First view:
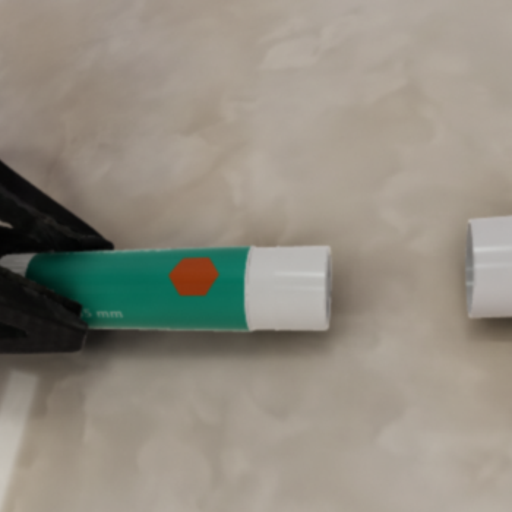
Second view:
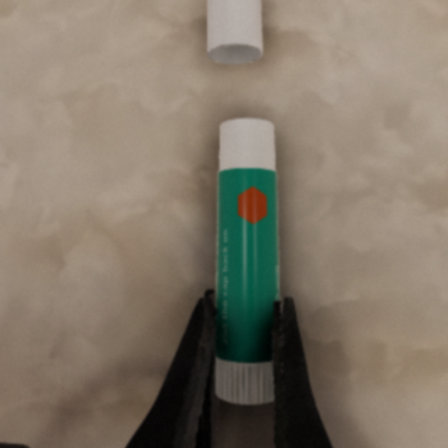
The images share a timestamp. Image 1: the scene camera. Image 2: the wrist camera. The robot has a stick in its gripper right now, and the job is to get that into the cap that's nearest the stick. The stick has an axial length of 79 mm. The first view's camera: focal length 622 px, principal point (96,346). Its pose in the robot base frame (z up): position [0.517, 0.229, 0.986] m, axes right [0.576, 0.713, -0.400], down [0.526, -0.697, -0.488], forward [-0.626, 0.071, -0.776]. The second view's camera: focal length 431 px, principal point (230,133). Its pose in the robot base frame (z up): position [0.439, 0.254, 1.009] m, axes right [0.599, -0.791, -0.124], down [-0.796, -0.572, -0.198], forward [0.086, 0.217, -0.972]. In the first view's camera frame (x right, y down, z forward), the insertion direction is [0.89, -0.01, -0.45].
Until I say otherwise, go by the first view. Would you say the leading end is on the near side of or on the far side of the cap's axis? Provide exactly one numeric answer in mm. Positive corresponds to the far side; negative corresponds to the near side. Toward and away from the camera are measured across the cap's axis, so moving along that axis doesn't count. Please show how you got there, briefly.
The first view: leading end at (329,288), cap at (469,268)
The second view: leading end at (247,125), cap at (234,54)
Let g be the gap along the axis, d the offset away from the first view's camera, and s the offset downward in the first view
s ≈ 2.3 mm
In the first view it looks 25.5 mm out along the axis: 1.0 g + 0.07 d = 25.5
In the second view it looks 3.7 mm across the axis (right is positive): -0.48 d + 0.88 s = 3.7
Solving: g = 25.7 mm, d = -3.5 mm
So: -3.5
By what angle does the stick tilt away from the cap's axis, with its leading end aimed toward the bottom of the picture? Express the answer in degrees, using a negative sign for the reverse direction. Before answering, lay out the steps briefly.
Leading end at (329,288)
50 mm back along its center line: (110,289)
If it were straight, that would be at (115,299)
The difference has a component of 9.7 px toward the top of the picture
At about 4.07 px/mm, that's 9.7 / 4.07 = 2.4 mm
Its tail end leans asin(2.4 / 50) = 3° that way, so its leading end points toward the bottom of the picture
So: +3
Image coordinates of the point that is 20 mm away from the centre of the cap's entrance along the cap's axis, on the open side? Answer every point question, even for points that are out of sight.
(359,275)
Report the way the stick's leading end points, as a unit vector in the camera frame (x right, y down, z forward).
[0.92, 0.03, -0.40]
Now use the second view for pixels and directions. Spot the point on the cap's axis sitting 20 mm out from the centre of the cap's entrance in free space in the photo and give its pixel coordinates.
(235,110)
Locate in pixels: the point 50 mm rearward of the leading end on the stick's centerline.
(247,285)
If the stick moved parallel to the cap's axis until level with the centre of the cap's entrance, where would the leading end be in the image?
(245,52)
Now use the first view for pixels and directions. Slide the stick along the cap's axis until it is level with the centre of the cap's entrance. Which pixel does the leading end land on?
(470,280)
